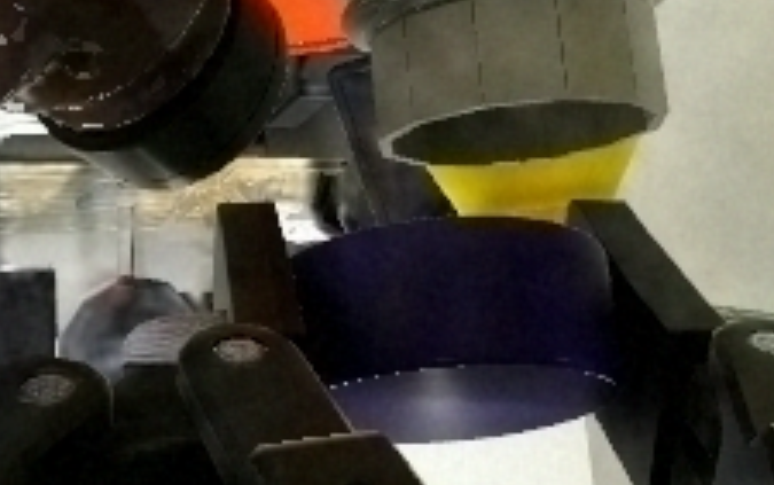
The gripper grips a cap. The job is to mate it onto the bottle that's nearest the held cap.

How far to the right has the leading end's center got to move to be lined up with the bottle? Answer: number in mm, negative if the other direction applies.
12

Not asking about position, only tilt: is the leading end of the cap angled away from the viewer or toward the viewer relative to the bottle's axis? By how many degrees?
Away, 12°

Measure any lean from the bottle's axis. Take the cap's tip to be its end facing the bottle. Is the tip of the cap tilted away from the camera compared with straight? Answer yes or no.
yes
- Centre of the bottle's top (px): (518, 136)
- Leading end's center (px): (433, 272)
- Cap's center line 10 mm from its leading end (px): (441, 352)
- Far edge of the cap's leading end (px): (444, 321)
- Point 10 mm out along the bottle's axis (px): (528, 215)
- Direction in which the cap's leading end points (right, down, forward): [-0.02, -0.91, 0.42]
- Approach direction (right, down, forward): [-0.06, -0.97, 0.22]

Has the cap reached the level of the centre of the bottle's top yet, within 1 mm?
No
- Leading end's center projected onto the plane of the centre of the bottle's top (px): (420, 145)
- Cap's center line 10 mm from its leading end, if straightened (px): (441, 355)
